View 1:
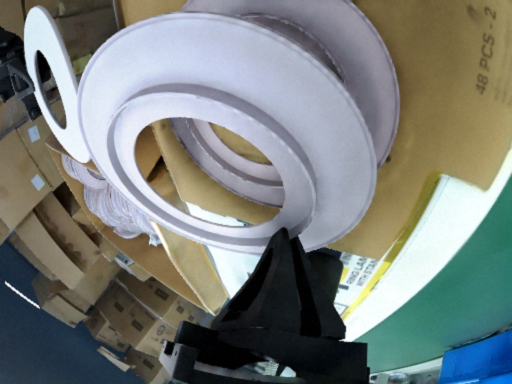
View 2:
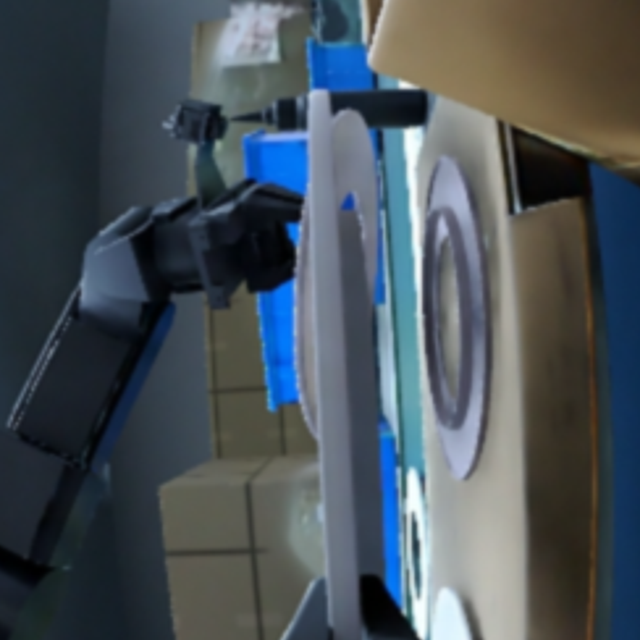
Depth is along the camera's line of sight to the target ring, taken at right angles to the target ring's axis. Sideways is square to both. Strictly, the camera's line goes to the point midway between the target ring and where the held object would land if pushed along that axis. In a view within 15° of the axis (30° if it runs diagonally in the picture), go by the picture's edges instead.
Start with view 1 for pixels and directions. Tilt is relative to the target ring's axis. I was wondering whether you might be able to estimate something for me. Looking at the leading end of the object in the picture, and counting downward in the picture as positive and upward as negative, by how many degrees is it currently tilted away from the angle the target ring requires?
-15°
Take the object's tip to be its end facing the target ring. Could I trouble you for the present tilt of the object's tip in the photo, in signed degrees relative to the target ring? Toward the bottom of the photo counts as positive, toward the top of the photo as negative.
-15°
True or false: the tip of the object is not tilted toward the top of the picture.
False
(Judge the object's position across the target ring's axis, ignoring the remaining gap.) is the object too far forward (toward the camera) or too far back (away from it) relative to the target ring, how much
too far back, 25 mm
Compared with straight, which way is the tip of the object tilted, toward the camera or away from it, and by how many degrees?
Away from the camera, 2°
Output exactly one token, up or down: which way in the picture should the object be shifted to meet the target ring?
up
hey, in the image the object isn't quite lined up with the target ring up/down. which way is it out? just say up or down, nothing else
down
